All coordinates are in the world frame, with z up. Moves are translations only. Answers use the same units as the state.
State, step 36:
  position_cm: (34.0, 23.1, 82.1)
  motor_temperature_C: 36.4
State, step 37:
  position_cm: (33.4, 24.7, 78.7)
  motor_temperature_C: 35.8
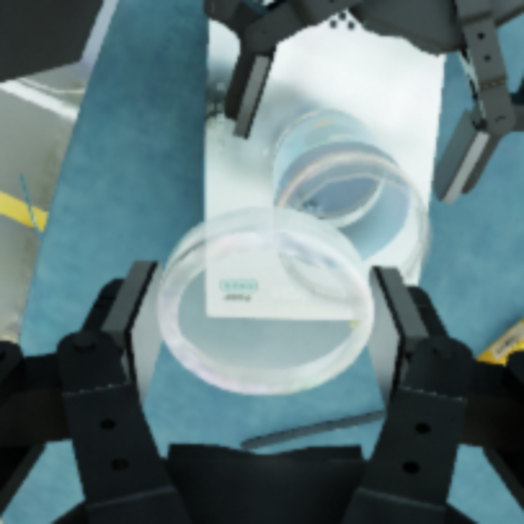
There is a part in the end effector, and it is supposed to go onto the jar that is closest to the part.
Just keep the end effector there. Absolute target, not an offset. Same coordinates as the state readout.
(33.4, 24.7, 78.7)
